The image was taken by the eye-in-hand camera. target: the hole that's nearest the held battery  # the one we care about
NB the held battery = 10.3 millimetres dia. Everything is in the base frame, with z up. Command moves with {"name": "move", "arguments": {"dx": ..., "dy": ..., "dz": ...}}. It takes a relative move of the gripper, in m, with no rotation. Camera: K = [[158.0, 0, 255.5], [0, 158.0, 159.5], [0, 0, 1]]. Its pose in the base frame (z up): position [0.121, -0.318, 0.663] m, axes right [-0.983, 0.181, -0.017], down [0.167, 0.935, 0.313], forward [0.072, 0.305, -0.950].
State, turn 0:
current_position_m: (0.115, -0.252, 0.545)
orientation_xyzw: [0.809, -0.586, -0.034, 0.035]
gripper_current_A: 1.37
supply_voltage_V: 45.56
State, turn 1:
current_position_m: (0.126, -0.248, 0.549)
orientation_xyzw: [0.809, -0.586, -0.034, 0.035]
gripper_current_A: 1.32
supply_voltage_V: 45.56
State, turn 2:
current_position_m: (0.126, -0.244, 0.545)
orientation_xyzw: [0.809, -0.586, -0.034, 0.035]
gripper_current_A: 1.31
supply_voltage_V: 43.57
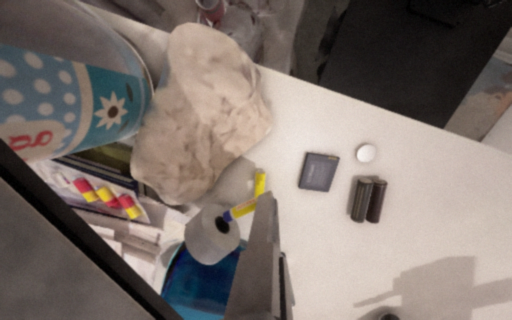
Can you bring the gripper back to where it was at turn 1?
{"name": "move", "arguments": {"dx": 0.000, "dy": -0.004, "dz": 0.004}}
